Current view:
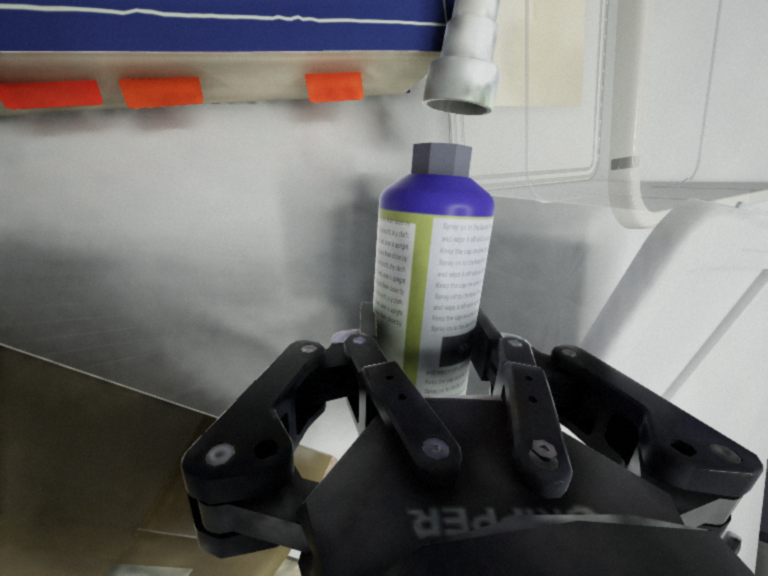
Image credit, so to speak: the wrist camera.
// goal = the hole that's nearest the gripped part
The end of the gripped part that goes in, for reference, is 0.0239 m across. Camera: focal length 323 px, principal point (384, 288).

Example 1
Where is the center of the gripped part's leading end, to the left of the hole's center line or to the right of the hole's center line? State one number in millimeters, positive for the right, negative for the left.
-3.1

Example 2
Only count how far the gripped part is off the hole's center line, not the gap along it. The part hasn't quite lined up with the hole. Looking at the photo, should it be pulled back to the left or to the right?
It should be pulled back to the right.

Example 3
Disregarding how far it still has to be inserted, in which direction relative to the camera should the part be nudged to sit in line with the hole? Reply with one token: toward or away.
away

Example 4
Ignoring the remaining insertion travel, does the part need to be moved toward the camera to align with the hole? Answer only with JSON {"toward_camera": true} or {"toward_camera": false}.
{"toward_camera": false}

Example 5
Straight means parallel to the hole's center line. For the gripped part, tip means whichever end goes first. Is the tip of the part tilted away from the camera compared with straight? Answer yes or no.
yes

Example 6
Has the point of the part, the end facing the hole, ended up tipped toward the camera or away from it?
Away from it

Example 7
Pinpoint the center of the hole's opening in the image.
(456, 107)

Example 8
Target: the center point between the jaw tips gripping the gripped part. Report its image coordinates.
(418, 318)

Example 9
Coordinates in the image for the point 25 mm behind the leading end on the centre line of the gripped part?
(435, 207)

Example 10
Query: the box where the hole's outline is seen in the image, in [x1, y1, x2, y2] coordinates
[426, 99, 487, 114]

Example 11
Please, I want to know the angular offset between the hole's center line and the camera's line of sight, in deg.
79.6

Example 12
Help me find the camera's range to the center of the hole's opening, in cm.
16.7 cm

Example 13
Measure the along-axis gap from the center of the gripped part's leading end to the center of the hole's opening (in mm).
17.8

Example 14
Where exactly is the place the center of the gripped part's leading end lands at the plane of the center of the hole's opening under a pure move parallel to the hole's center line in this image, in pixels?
(450, 99)

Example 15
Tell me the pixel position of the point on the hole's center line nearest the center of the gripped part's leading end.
(448, 150)

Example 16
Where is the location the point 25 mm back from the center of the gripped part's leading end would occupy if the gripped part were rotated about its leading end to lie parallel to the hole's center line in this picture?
(430, 207)
